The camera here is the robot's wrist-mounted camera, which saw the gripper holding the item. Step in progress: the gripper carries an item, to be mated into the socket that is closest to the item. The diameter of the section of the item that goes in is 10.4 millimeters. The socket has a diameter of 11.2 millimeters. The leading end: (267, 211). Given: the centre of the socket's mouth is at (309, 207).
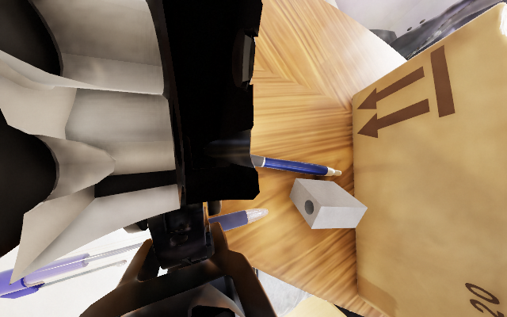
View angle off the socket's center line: 53°
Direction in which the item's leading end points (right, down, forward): [0.92, -0.10, 0.38]
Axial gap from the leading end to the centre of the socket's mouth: 31 mm
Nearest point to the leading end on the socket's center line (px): (271, 206)
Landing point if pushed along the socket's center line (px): (302, 211)
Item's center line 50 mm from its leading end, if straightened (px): (197, 210)
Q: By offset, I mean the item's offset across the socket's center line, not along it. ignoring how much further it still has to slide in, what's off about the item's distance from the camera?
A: it's too far
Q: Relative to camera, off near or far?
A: Far
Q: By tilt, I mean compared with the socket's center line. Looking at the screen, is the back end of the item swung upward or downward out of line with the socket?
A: downward
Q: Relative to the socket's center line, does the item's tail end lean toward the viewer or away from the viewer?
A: Toward
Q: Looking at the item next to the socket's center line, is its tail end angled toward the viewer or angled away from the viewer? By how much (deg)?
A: Toward, 2°
